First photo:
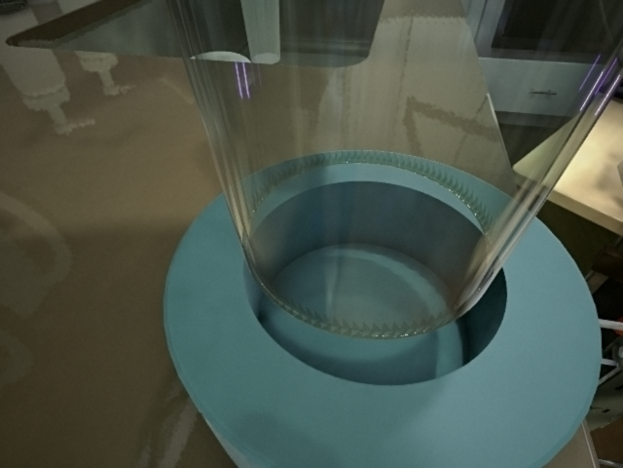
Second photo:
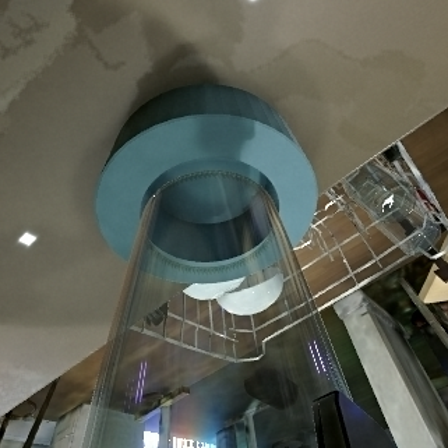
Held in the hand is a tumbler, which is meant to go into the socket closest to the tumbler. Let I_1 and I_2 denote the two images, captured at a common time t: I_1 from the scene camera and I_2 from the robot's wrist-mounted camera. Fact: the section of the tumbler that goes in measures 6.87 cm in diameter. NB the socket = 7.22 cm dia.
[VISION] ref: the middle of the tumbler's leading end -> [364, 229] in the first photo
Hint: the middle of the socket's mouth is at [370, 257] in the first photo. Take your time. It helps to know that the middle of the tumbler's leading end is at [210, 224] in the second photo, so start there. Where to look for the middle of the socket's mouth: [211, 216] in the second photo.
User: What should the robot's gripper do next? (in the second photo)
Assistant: Move the tumbler 2.9 mm to the far side. Then slide it straight in.
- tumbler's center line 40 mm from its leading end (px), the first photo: [382, 80]
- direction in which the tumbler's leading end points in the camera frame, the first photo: [0.02, 0.71, 0.71]
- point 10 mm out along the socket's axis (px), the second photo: [212, 229]
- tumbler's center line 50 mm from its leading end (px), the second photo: [217, 323]
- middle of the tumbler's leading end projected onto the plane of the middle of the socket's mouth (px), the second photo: [210, 212]
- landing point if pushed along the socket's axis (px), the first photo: [361, 252]
